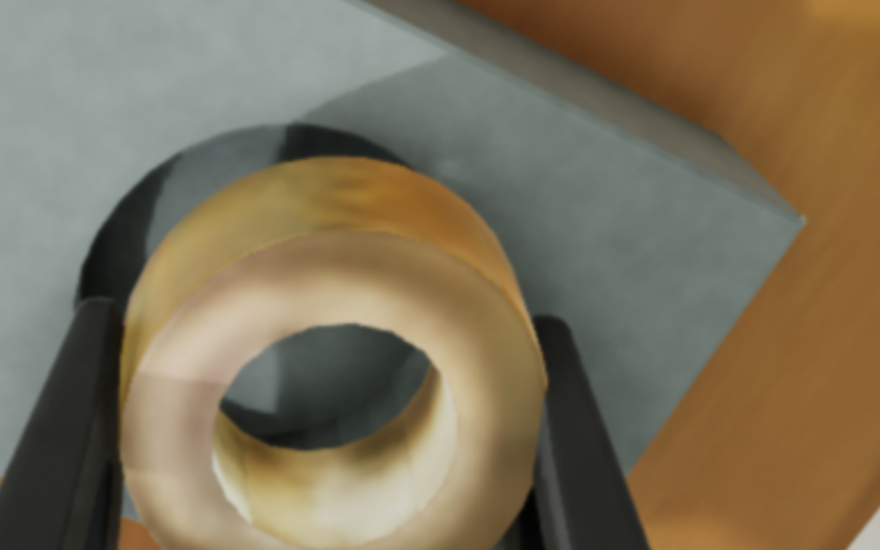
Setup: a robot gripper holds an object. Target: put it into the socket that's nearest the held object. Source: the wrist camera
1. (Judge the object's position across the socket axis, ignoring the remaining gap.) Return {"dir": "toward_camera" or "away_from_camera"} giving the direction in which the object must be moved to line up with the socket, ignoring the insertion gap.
{"dir": "away_from_camera"}
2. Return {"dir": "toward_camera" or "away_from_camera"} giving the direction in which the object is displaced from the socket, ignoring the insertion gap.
{"dir": "toward_camera"}
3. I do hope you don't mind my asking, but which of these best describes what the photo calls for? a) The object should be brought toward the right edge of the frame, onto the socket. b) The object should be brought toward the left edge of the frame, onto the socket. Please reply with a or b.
b
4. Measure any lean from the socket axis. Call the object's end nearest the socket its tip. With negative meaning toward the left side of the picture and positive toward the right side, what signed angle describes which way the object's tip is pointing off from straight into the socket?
+4°
